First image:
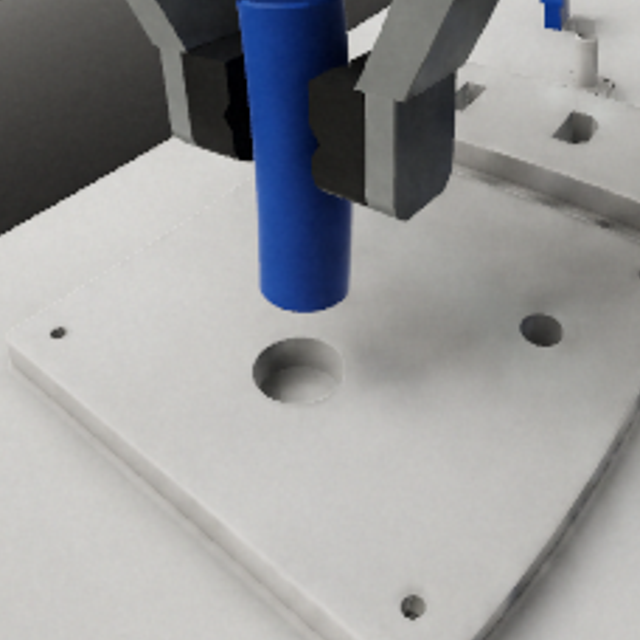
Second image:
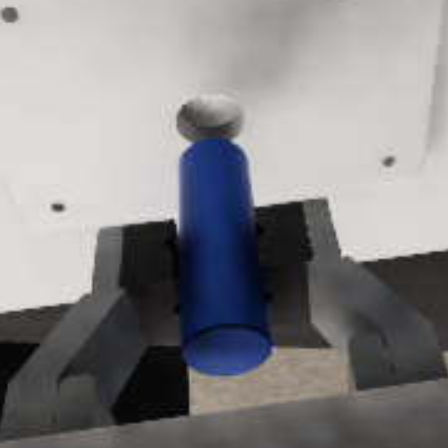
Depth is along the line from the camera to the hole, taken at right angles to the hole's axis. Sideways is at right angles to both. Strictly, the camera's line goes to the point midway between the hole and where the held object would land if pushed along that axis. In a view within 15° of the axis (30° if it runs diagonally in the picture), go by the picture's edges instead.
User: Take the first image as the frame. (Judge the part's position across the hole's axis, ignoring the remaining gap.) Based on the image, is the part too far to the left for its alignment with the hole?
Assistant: No
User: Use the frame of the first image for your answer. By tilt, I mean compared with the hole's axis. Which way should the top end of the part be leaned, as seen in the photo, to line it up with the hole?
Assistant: Left
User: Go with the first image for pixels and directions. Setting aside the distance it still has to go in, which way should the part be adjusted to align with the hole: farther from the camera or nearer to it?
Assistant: Nearer
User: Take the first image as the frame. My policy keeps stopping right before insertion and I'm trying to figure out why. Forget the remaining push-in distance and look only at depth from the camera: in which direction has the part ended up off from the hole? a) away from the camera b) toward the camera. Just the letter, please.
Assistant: a
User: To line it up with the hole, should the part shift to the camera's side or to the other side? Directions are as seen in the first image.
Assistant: the camera's side
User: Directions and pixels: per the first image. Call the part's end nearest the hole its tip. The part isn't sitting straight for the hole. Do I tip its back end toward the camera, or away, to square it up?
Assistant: Toward
